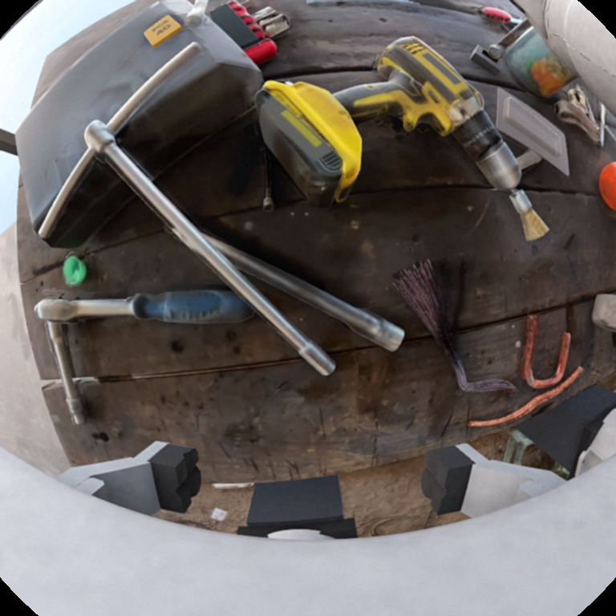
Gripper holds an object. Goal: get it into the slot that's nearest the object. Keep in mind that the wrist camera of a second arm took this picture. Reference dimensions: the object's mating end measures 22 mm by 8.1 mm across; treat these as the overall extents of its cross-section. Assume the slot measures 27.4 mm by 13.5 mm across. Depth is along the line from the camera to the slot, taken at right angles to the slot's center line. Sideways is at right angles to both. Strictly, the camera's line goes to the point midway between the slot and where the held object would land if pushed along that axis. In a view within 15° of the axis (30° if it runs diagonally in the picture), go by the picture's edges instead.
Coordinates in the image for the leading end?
(491, 55)
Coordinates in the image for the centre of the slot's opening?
(490, 56)
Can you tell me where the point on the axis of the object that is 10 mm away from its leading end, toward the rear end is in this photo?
(495, 52)
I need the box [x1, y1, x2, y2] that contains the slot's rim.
[481, 49, 499, 64]
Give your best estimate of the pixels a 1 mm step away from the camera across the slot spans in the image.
0.3
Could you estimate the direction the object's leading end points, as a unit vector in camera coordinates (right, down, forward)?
[-0.07, -0.16, 0.98]
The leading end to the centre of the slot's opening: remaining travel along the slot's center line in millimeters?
3.0 mm
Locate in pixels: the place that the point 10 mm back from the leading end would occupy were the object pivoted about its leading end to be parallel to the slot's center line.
(494, 51)
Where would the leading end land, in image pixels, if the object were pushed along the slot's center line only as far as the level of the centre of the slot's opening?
(490, 56)
